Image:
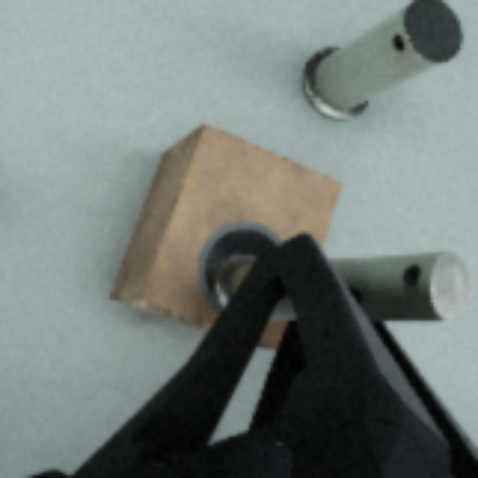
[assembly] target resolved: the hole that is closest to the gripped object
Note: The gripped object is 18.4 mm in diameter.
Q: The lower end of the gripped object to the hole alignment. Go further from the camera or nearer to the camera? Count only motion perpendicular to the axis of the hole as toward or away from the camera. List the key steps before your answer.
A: Leading end at (240, 290), hole at (245, 271)
Gap along the axis ≈ 3.5 mm
Pushed straight in, it lands at (235, 290)
Its miss has a component of 10.3 px nearer to the camera
Scale that way ≈ 3.73 px/mm
Offset = 10.3 / 3.73 = 2.8 mm
So: Further

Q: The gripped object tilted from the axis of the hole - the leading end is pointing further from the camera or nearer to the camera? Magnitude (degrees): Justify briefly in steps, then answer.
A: If it were straight, the gripped object would be seen about 19° from end-on
It's seen about 40° from end-on
Its back end leans 40 - 19 = 21° further from the camera, so its leading end points nearer to the camera
So: Nearer, 21°

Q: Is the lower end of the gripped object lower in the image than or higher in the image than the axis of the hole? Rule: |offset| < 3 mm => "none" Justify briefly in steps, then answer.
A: Leading end at (240, 290), hole at (245, 271)
Gap along the axis ≈ 3.5 mm
Pushed straight in, it lands at (235, 290)
Its miss has a component of 19.6 px toward the bottom of the picture
Scale that way ≈ 3.92 px/mm
Offset = 19.6 / 3.92 = 5.0 mm
So: Lower

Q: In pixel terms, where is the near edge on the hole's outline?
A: (204, 271)

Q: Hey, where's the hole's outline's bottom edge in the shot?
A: (246, 313)

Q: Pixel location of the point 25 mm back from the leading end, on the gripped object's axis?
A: (311, 290)

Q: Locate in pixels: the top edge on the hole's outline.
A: (244, 228)

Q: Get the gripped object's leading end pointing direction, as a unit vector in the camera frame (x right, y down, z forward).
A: [-0.61, 0.15, 0.78]
